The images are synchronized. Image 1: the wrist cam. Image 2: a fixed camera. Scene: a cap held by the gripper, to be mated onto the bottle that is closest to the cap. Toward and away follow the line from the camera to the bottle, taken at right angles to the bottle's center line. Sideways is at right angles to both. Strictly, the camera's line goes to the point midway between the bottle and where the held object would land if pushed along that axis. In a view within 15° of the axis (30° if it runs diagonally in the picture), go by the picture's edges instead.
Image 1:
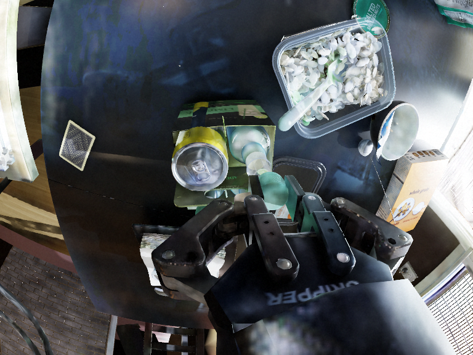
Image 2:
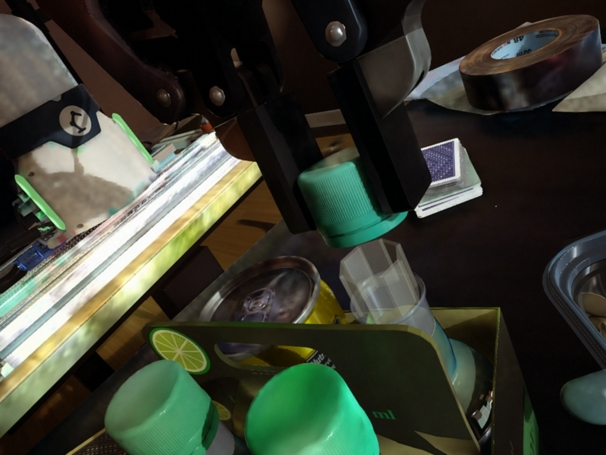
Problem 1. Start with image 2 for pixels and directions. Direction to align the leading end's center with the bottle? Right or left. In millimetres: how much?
Left, 3.3 mm
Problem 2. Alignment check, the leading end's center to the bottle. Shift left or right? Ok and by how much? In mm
Left, 3.3 mm
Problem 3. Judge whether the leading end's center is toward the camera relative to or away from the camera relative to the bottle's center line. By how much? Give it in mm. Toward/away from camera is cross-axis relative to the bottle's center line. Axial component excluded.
Toward, 0.9 mm
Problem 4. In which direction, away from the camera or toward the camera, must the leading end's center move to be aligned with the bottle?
Away
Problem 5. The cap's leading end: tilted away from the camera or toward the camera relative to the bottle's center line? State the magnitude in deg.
Toward, 13°
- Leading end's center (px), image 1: (269, 185)
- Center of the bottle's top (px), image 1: (262, 178)
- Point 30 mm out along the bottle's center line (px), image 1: (270, 200)
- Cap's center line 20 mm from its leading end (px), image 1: (273, 196)
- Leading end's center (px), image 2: (366, 226)
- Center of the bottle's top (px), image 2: (369, 260)
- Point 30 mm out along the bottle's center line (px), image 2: (330, 176)
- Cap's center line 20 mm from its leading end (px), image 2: (338, 162)
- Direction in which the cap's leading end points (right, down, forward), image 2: [0.42, 0.87, 0.26]
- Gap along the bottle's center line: 11.8 mm
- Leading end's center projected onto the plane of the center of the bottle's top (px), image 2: (380, 257)
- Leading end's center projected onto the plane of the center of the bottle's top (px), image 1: (266, 177)
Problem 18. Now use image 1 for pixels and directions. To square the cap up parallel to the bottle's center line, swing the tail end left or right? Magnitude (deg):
Right, 1°
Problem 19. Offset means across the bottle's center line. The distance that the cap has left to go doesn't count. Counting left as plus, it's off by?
-3.4 mm
